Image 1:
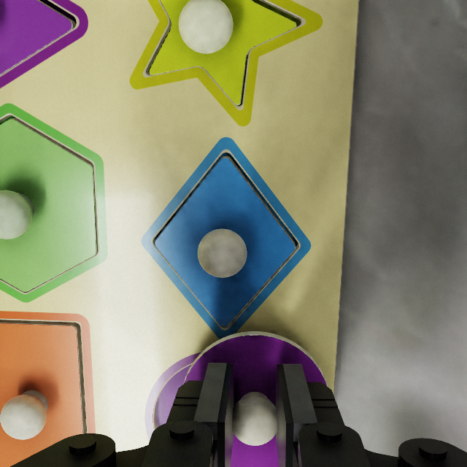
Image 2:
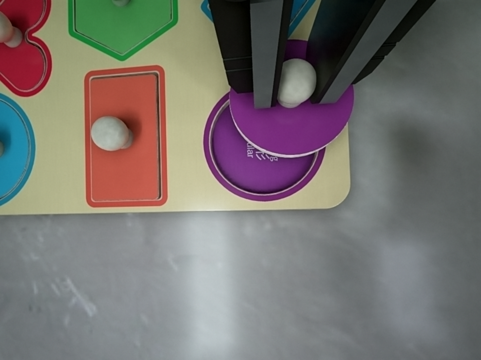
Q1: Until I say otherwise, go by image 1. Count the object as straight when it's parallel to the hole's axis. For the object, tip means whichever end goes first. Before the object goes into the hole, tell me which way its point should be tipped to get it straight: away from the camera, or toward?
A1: Toward
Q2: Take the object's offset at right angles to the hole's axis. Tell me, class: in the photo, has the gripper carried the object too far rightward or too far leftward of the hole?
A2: It has carried it too far rightward.
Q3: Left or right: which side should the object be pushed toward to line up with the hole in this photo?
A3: left
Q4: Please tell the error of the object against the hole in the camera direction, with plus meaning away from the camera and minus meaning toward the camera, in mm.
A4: -13 mm
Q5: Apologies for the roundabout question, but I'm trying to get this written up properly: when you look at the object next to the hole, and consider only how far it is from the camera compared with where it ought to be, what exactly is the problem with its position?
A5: It's too close to the camera
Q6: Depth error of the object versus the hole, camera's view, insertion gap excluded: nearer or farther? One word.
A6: nearer
